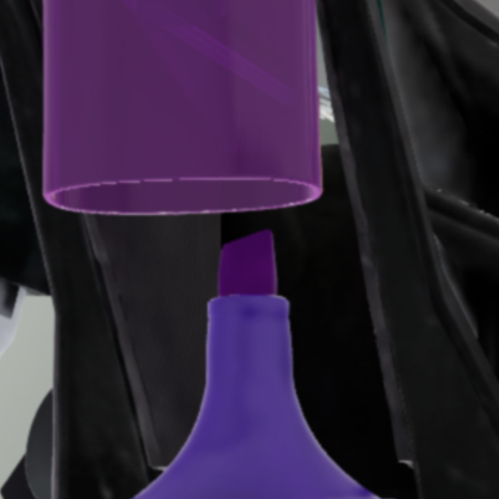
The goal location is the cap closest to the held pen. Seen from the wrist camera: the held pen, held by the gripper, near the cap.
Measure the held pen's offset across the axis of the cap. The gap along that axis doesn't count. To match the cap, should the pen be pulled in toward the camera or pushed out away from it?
Pushed out
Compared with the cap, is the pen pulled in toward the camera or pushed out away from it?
Pulled in
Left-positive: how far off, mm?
-6 mm
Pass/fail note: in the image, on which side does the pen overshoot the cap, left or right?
Right
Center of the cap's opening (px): (183, 197)
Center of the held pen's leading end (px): (247, 230)
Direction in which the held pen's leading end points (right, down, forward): [-0.02, -1.00, 0.00]
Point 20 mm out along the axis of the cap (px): (186, 403)
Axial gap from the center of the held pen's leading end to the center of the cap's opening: 4 mm
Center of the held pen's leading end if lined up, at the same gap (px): (183, 236)
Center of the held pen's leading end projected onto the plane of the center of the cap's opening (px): (247, 189)
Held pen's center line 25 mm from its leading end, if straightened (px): (252, 493)
